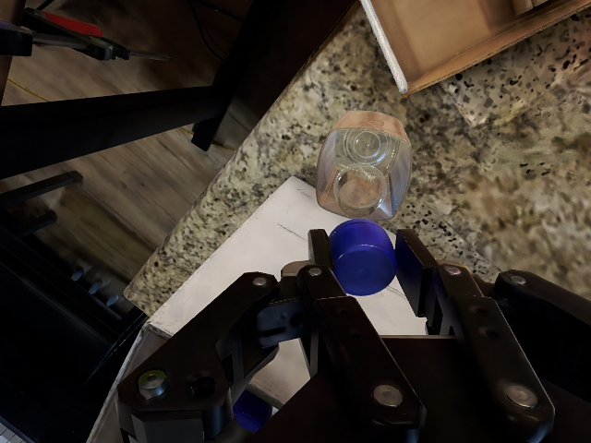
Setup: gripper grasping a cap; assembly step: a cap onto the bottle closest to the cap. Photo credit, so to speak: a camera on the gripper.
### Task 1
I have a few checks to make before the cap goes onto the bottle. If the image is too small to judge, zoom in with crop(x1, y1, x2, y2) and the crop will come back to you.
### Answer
crop(300, 160, 450, 310)
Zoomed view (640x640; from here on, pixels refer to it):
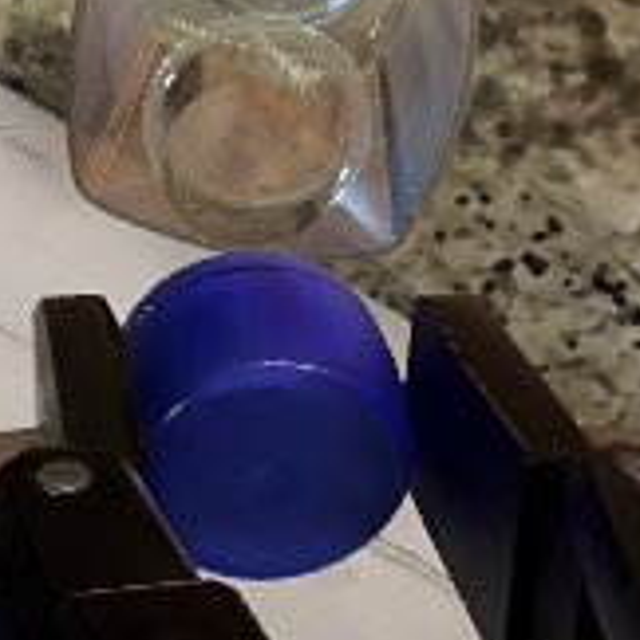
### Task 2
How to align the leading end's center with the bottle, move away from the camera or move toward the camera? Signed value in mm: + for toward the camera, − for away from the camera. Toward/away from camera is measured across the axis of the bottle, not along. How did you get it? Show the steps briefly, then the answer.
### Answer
Leading end at (243, 360), bottle at (249, 166)
Gap along the axis ≈ 37.0 mm
Pushed straight on, it lands at (257, 244)
Its miss has a component of 75.6 px away from the camera
Scale that way ≈ 7.13 px/mm
Offset = 75.6 / 7.13 = 10.6 mm
So: 10.6
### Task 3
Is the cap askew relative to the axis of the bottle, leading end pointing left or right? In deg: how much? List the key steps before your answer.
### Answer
Leading end at (243, 360)
20 mm back along its center line: (270, 471)
If it were straight, that would be at (232, 443)
The difference has a component of 41.9 px right
At about 10.05 px/mm, that's 41.9 / 10.05 = 4.2 mm
Its rear end leans asin(4.2 / 20) = 12° that way, so its leading end points left
So: left, 12 deg
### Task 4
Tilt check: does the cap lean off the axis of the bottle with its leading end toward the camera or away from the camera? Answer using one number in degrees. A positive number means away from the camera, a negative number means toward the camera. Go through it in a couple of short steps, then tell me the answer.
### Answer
Leading end at (243, 360)
20 mm back along its center line: (270, 471)
If it were straight, that would be at (232, 443)
The difference has a component of 25.8 px away from the camera
At about 8.7 px/mm, that's 25.8 / 8.7 = 3.0 mm
Its rear end leans asin(3.0 / 20) = 9° that way, so its leading end points toward the camera
So: -9
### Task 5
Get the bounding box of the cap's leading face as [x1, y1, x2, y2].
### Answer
[110, 247, 377, 464]
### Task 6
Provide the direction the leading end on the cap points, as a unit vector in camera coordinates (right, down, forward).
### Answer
[0.00, -0.52, 0.86]
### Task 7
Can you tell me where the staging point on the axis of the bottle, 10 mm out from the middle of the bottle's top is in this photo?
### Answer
(245, 191)
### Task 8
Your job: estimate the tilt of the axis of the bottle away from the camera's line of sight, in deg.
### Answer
18 deg
